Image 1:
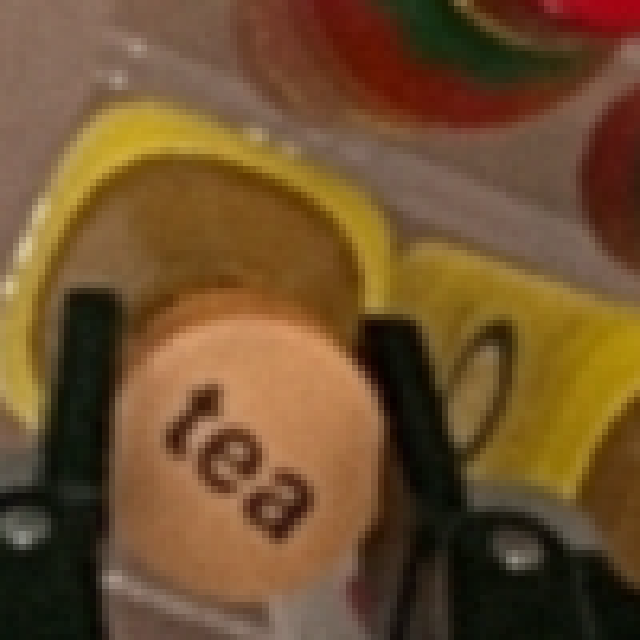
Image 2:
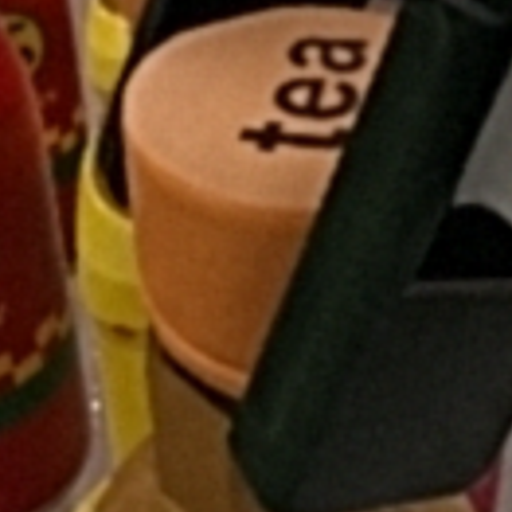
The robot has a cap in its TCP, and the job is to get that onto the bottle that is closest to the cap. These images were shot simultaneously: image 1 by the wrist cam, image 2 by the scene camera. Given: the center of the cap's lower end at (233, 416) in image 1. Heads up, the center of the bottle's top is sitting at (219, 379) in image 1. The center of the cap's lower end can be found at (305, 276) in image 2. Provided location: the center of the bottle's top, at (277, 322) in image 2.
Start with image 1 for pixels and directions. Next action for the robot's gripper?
Move the cap 1.5 mm left and 4.1 mm up in the image. Then guide it straight on.
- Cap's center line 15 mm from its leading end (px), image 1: (242, 446)
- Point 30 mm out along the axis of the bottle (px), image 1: (240, 440)
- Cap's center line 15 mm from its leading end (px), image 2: (304, 145)
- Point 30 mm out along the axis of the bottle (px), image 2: (271, 33)
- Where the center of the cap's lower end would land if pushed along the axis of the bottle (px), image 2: (305, 295)
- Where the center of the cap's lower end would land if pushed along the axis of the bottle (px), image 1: (231, 411)
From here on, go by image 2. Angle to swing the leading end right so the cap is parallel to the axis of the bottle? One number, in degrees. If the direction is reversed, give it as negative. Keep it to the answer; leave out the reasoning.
0
